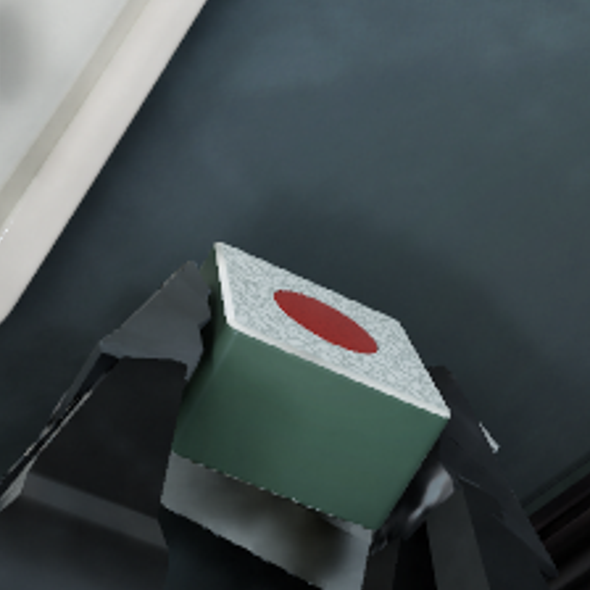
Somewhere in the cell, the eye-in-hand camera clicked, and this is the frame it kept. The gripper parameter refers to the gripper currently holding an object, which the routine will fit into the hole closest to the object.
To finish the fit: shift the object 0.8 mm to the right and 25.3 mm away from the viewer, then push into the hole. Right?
Not yet. Swing the object's tail end 13 deg toward the viewer, pivoting on its leading end. Roll it 4 deg clockwise, as seen from its tail end. Then make that move, and guide it straight in.
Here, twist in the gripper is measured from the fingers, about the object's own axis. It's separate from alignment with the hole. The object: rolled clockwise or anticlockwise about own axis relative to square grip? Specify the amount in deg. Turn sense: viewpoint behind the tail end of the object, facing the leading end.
3 deg anticlockwise
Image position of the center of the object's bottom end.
(282, 328)
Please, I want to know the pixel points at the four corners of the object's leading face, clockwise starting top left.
(215, 236), (400, 319), (344, 412), (162, 336)
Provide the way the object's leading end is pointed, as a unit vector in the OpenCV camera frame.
[-0.12, -0.38, 0.92]
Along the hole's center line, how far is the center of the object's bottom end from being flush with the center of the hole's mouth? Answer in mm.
5.7 mm
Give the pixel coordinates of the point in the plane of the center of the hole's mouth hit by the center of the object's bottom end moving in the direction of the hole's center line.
(280, 321)
